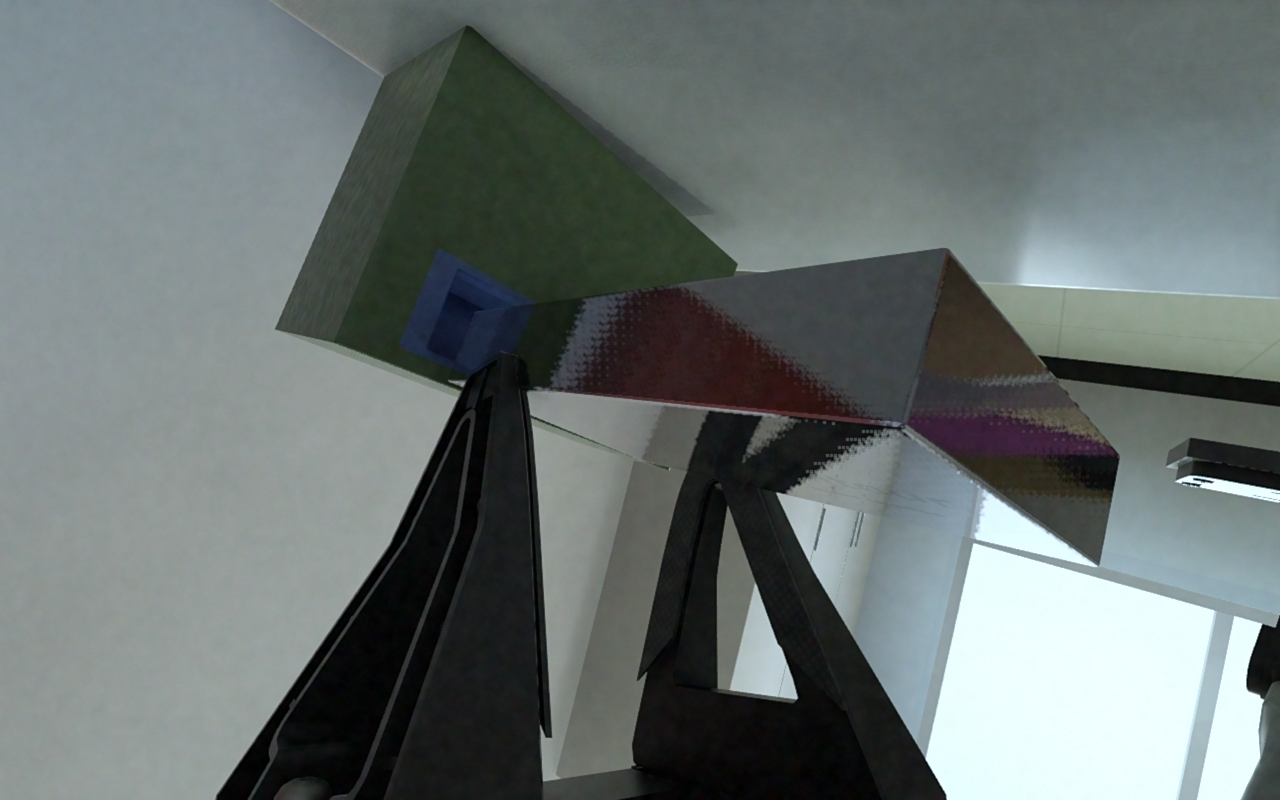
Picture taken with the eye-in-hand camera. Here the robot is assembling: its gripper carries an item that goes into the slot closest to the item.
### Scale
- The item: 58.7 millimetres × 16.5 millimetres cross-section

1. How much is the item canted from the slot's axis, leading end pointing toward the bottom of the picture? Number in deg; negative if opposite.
4

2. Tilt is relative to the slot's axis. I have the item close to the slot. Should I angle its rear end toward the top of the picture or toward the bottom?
Bottom

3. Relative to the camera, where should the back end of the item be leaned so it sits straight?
Away from the camera

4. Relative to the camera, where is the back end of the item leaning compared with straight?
Toward the camera

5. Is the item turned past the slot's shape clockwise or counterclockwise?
clockwise

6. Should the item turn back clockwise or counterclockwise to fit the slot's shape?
counterclockwise

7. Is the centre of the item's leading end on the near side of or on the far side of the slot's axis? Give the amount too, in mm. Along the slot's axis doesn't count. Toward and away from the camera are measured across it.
far side, 3.7 mm

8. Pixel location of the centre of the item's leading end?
(568,394)

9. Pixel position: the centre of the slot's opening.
(550,360)

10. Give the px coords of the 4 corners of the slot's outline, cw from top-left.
(457,267), (642,368), (621,431), (425,349)

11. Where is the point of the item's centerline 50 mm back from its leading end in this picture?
(713,410)

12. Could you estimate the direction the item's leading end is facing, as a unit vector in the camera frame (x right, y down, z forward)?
[-0.61, -0.06, 0.79]

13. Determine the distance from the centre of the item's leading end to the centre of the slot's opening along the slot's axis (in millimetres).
4.8 mm

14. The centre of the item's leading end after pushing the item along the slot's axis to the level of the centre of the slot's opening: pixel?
(557,391)

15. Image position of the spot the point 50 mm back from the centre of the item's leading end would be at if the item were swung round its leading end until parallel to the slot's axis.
(731,430)

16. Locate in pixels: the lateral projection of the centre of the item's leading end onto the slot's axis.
(562,362)
